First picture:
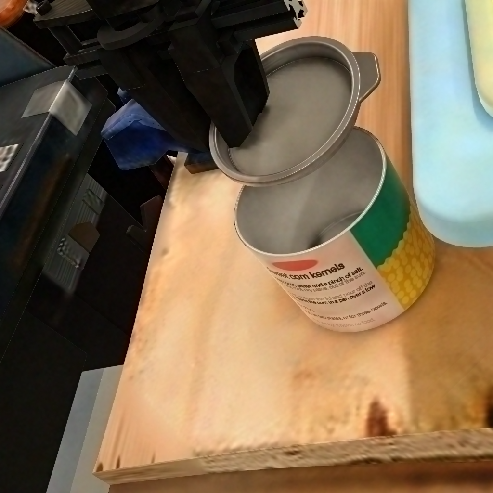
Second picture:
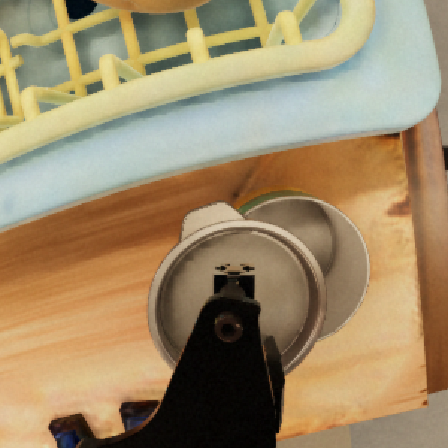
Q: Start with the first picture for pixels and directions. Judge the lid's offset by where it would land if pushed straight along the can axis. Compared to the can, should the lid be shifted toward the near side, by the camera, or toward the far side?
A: Toward the near side, 21.3 mm.
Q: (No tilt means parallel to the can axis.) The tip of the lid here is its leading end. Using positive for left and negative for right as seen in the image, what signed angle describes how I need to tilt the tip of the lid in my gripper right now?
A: 6°
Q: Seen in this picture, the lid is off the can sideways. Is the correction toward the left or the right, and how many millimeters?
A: Toward the left, 9.2 mm
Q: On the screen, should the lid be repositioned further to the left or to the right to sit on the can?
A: It should be repositioned further to the left.
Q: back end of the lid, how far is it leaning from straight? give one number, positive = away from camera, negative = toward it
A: -8°
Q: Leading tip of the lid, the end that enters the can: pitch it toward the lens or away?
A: Toward the lens
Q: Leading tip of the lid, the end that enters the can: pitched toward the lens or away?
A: Away
